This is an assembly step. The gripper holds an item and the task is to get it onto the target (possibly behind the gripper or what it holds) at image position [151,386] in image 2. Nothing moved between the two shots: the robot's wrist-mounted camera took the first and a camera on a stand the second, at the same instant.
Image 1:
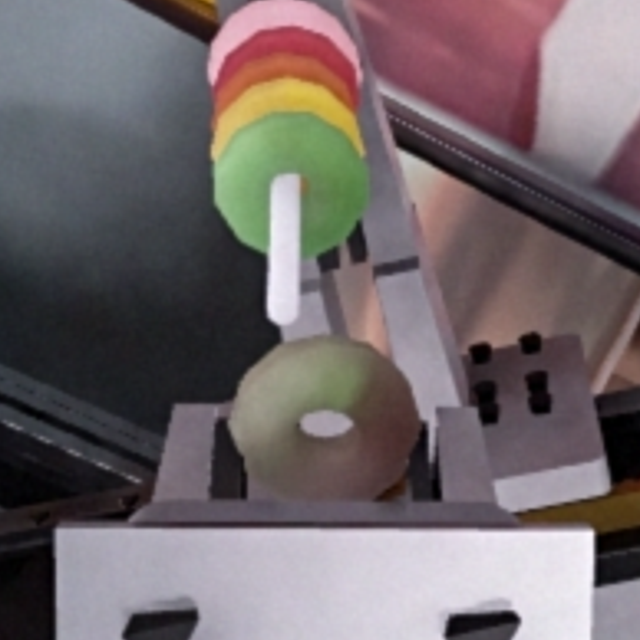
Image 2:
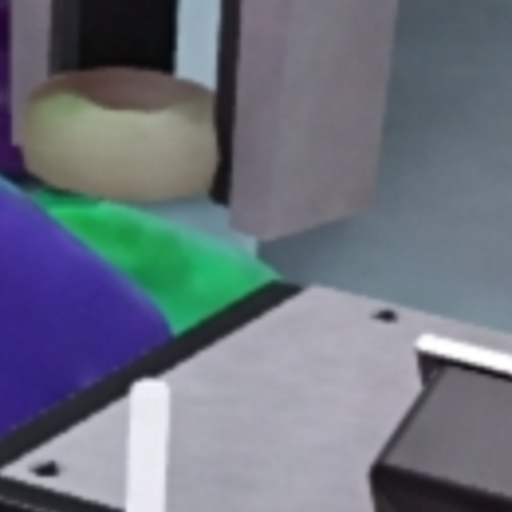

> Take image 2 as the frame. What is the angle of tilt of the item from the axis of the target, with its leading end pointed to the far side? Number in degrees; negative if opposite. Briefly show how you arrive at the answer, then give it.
Leading end at (125, 177)
10 mm back along its center line: (132, 63)
If it were straight, that would be at (131, 63)
The difference has a component of 0.3 px to the far side
At about 3.74 px/mm, that's 0.3 / 3.74 = 0.1 mm
Its back end leans asin(0.1 / 10) = 1° that way, so its leading end points to the near side
=> -1
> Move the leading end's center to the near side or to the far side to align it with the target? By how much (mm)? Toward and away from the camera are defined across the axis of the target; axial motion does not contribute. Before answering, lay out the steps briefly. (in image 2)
Image 2: leading end at (125, 177), target at (151, 386)
Image 1: leading end at (325, 402), target at (282, 313)
Let g be the gap along the axis, d the offset away from image 2's camera, and s the offset to the right in image 2
s ≈ -3.1 mm
In image 2 it looks 17.3 mm out along the axis: 0.92 g + 0.39 d = 17.3
In image 1 it looks 4.6 mm across the axis (right is positive): 0.73 d - 0.69 s = 4.6
Solving: g = 17.4 mm, d = 3.4 mm
=> 3.4 mm to the near side
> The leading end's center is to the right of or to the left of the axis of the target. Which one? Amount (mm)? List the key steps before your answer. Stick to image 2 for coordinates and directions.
Leading end at (125, 177), target at (151, 386)
Gap along the axis ≈ 17.3 mm
Pushed straight on, it lands at (115, 368)
Its miss has a component of 36.6 px left
Scale that way ≈ 11.87 px/mm
Offset = 36.6 / 11.87 = 3.1 mm
=> 3.1 mm left
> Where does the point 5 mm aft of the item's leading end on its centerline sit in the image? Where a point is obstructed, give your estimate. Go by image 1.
(325, 430)
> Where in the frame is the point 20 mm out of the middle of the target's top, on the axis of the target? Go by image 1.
(277, 413)
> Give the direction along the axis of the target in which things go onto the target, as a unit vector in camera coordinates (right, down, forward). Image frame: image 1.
[0.00, -0.56, 0.83]
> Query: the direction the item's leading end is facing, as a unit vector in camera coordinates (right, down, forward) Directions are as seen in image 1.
[0.00, -0.56, 0.83]
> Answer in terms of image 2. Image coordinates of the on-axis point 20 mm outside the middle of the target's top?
(164, 163)
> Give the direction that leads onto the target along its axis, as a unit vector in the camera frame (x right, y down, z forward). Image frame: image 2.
[-0.11, 0.92, 0.39]
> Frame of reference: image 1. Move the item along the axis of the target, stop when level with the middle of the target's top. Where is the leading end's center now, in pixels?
(326, 316)
